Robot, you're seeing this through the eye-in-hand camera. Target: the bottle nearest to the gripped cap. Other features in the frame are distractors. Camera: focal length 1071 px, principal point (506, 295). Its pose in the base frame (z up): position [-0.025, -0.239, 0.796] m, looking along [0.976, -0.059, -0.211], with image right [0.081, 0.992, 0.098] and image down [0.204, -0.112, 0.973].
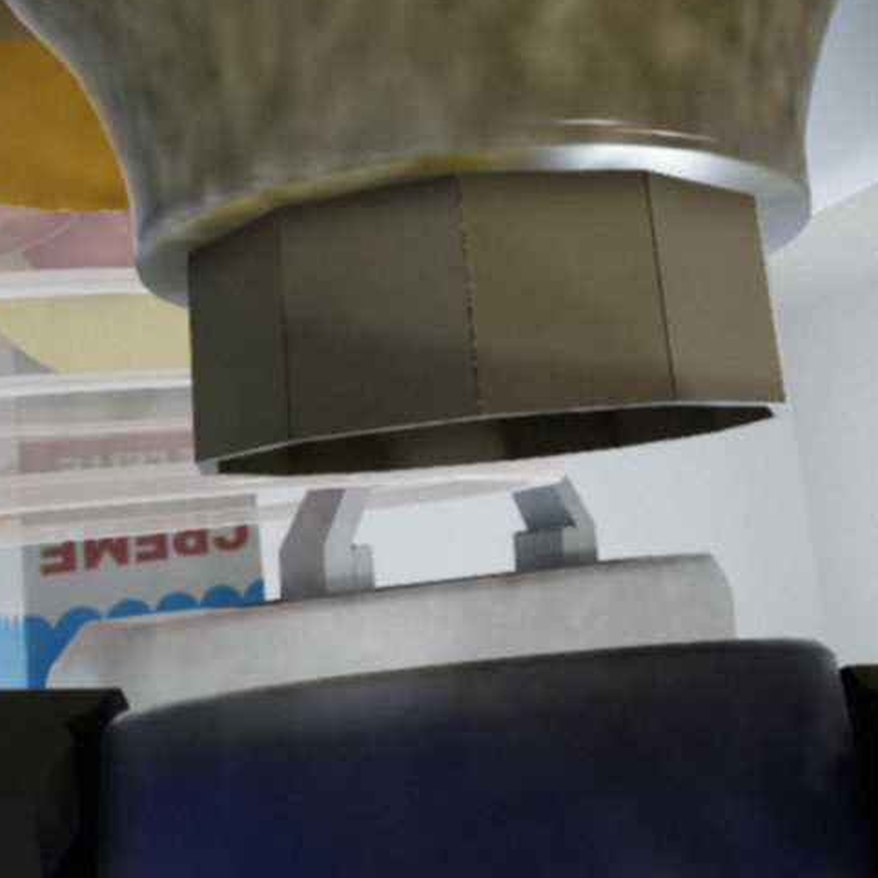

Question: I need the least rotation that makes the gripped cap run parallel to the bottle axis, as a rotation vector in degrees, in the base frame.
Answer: [1, 10, 0]

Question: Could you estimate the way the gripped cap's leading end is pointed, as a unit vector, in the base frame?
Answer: [0.17, -0.02, -0.98]

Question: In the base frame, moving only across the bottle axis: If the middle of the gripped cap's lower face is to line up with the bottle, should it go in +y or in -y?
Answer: +y

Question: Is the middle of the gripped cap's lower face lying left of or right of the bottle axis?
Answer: left

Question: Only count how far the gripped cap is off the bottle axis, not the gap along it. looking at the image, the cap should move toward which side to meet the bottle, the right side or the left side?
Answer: the right side

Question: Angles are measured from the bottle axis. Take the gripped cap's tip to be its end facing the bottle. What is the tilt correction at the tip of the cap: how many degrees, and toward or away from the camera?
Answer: 10° toward the camera

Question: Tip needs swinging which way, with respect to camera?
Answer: Toward the camera.
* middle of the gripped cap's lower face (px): (475, 683)
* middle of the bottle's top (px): (497, 445)
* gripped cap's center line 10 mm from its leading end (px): (486, 818)
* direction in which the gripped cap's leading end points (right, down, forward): [-0.10, -0.92, 0.38]
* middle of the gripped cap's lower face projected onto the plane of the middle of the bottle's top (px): (455, 449)
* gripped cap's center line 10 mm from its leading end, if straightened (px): (487, 814)
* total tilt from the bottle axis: 10 deg
